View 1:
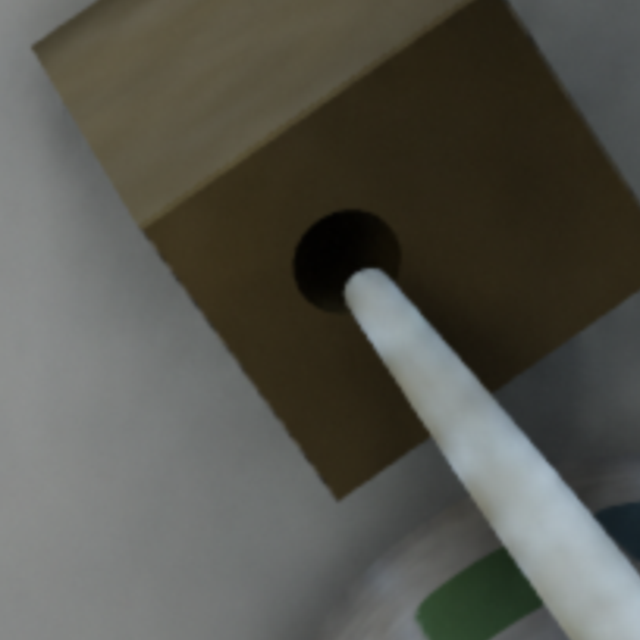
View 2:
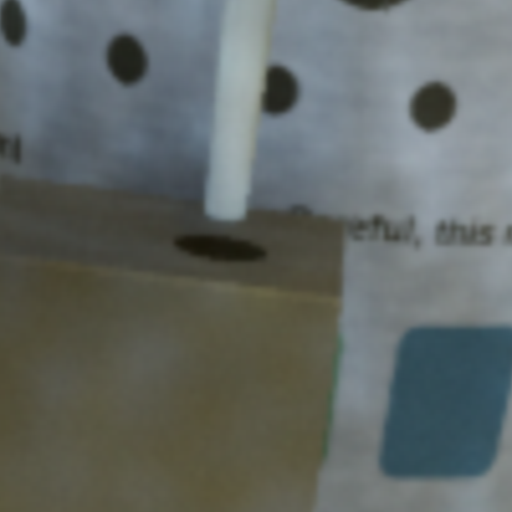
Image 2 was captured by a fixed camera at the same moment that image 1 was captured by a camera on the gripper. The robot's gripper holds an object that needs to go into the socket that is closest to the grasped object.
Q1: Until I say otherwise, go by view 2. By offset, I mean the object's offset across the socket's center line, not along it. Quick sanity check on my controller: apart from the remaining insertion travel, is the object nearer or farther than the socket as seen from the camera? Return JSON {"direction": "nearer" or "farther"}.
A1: {"direction": "farther"}

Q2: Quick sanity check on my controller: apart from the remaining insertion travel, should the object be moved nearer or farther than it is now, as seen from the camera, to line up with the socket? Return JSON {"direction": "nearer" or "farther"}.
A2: {"direction": "nearer"}
